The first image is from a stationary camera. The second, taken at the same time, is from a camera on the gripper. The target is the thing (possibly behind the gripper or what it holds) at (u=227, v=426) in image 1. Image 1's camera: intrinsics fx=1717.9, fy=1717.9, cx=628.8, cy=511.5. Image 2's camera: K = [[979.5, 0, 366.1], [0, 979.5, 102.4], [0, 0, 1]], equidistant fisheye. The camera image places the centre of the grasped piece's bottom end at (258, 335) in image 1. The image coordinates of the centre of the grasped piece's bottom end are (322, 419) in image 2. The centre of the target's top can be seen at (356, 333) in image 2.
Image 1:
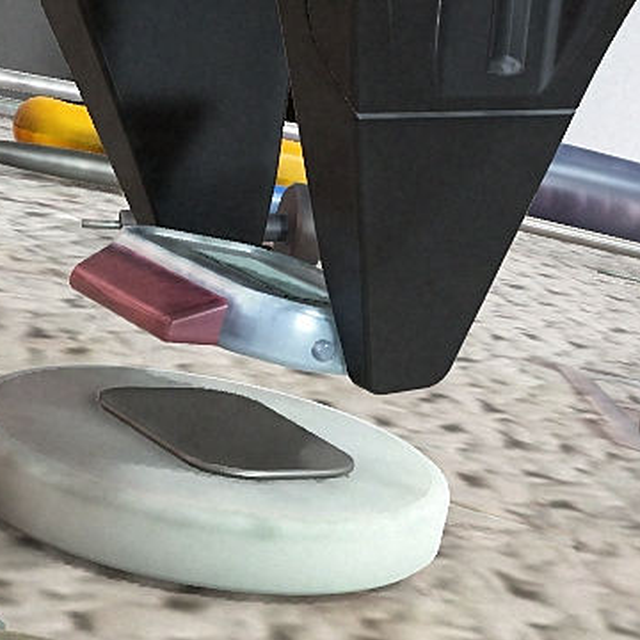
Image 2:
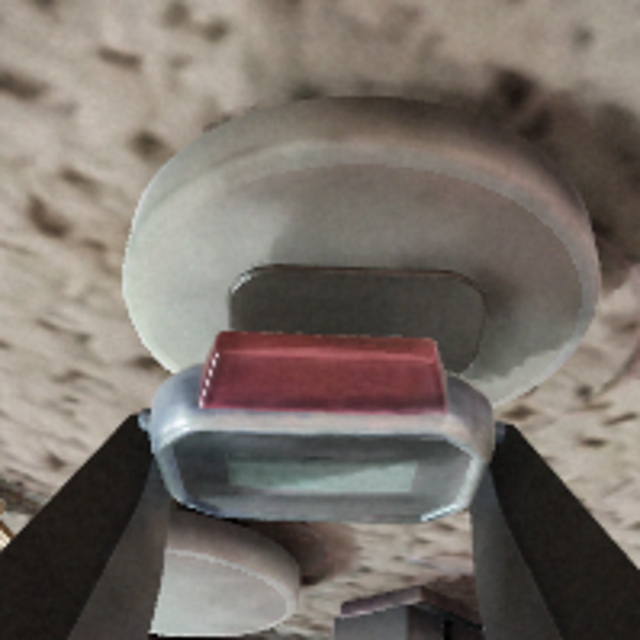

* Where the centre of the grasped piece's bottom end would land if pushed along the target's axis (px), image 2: (325, 328)

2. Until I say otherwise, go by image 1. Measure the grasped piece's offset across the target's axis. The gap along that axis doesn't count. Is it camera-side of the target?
Yes.

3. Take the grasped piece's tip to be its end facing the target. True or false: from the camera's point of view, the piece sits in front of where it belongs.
True
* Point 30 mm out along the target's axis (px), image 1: (275, 177)
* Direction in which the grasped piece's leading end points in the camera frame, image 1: [-0.30, 0.93, 0.21]
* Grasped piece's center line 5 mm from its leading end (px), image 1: (269, 294)
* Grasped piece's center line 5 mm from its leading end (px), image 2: (321, 461)
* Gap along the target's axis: 12 mm
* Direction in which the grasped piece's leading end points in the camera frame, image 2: [0.00, -0.72, 0.69]
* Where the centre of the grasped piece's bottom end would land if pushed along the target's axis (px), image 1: (238, 436)
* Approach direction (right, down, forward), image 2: [0.00, -0.66, 0.75]

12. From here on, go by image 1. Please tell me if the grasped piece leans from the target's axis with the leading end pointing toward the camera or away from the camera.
Toward

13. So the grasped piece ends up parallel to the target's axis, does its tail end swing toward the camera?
Yes

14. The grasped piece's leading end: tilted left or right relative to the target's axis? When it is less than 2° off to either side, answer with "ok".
Left
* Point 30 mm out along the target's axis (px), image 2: (353, 572)
